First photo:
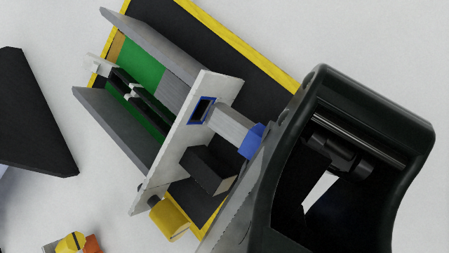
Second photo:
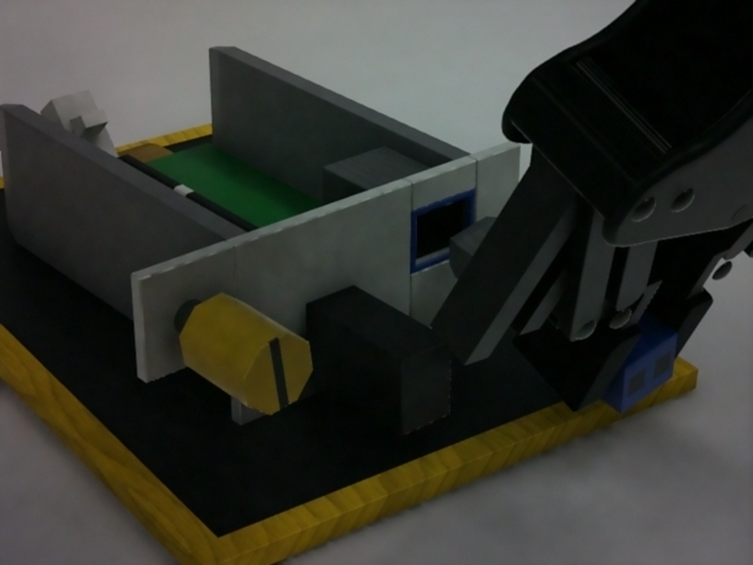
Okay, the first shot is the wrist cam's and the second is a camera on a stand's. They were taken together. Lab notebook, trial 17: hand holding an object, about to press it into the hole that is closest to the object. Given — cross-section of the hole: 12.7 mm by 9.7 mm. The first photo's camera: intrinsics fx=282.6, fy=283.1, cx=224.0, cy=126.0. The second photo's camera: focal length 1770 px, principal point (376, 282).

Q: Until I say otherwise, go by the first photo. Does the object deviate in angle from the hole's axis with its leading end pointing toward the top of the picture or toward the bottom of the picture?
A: Down
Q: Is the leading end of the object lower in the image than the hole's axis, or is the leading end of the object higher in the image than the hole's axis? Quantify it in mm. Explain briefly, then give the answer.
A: Leading end at (211, 111), hole at (201, 111)
Gap along the axis ≈ 4.0 mm
Pushed straight in, it lands at (205, 106)
Its miss has a component of 6.0 px toward the top of the picture
Scale that way ≈ 1.96 px/mm
Offset = 6.0 / 1.96 = 3.1 mm
So: Higher, 3.1 mm
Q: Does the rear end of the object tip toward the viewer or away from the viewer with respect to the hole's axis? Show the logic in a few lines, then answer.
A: Leading end at (211, 111)
20 mm back along its center line: (243, 133)
If it were straight, that would be at (239, 134)
The difference has a component of 2.6 px away from the viewer
At about 0.76 px/mm, that's 2.6 / 0.76 = 3.4 mm
Its rear end leans asin(3.4 / 20) = 10° that way, so its leading end points toward the viewer
So: Away
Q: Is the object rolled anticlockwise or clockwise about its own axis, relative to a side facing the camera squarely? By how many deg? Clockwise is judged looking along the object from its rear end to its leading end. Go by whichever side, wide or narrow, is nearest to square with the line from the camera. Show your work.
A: Across its leading end, its midline runs from (207, 119) to (215, 102)
Square to the camera, that would run from (204, 120) to (217, 102)
So it's rolled about 30° anticlockwise
So: Anticlockwise, 30 deg
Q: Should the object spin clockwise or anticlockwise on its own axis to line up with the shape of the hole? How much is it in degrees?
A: Clockwise, 12 deg
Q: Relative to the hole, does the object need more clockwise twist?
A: Yes.
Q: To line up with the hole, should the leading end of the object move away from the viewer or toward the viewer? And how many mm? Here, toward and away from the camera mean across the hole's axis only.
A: Toward, 0.2 mm
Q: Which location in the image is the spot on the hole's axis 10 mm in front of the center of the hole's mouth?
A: (215, 122)
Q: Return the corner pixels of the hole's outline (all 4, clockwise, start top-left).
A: (201, 99), (213, 100), (202, 122), (189, 122)
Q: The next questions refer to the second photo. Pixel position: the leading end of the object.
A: (467, 239)
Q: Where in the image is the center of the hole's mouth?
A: (443, 231)
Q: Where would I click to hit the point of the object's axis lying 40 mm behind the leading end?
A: (613, 347)
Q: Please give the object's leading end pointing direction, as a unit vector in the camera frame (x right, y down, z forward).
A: [-0.65, -0.51, 0.57]
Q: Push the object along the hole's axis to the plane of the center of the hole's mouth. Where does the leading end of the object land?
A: (453, 233)
